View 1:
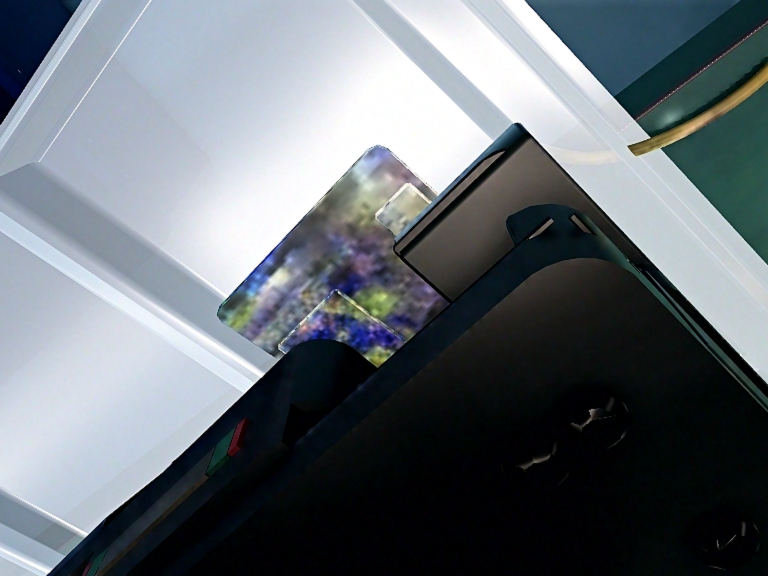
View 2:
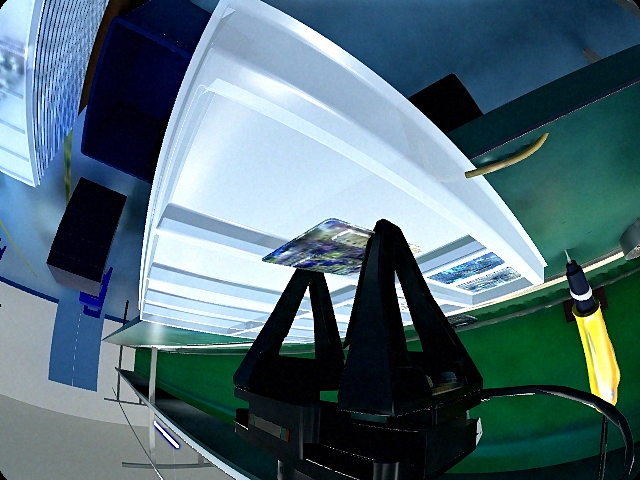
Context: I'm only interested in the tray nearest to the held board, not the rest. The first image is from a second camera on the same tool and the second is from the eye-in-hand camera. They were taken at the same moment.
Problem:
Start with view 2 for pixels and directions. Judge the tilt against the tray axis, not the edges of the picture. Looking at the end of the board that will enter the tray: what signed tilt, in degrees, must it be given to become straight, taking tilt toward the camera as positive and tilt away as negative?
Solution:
-5.0°
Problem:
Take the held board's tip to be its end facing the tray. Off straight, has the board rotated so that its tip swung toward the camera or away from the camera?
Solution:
Toward the camera
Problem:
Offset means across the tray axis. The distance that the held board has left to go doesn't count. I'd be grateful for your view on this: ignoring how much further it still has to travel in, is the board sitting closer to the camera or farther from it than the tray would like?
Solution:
farther
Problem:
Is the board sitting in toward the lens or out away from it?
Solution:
out
